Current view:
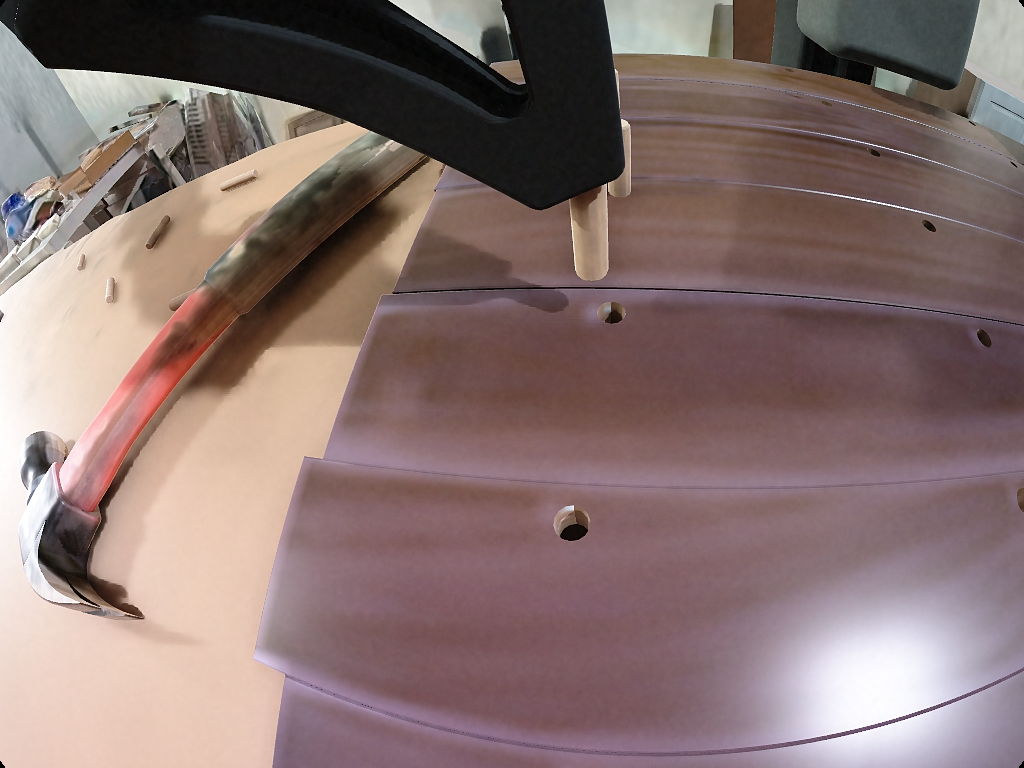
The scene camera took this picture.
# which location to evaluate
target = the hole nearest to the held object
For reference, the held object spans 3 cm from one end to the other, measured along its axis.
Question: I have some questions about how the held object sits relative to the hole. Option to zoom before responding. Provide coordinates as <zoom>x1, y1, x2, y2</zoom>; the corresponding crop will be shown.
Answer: <zoom>490, 130, 710, 350</zoom>
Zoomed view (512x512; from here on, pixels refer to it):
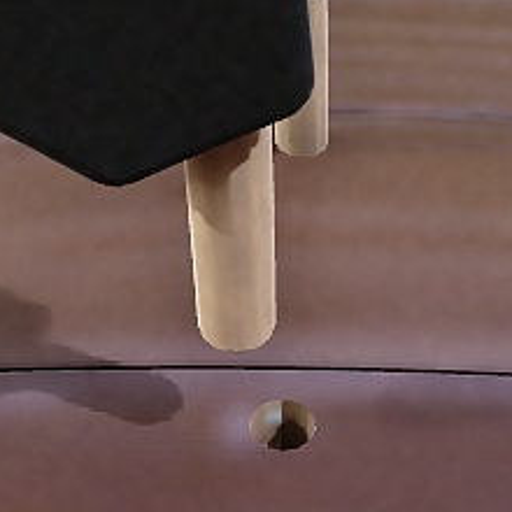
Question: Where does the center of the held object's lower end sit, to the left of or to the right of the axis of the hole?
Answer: left
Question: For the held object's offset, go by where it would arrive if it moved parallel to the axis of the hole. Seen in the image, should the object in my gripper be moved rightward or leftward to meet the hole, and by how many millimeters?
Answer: Rightward, 3.4 mm
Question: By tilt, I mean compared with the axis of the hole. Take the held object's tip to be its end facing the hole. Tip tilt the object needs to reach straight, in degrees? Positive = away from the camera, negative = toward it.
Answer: +4°
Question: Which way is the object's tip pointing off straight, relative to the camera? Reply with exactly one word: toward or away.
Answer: toward
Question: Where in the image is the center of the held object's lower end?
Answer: (237, 331)
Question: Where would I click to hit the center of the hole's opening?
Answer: (282, 424)
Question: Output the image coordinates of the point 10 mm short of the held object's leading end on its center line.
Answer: (231, 220)
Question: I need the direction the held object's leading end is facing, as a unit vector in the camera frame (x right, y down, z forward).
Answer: [0.16, 0.57, 0.80]
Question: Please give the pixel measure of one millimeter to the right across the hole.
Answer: 12.2
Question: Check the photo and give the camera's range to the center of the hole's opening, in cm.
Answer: 8.4 cm
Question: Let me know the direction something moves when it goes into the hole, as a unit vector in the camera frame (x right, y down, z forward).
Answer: [0.18, 0.52, 0.84]
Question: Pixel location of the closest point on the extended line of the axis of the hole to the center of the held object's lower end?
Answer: (282, 332)
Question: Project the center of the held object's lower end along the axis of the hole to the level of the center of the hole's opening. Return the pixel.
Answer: (241, 423)
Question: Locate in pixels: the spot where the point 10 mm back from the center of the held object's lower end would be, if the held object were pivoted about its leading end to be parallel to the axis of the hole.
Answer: (230, 226)
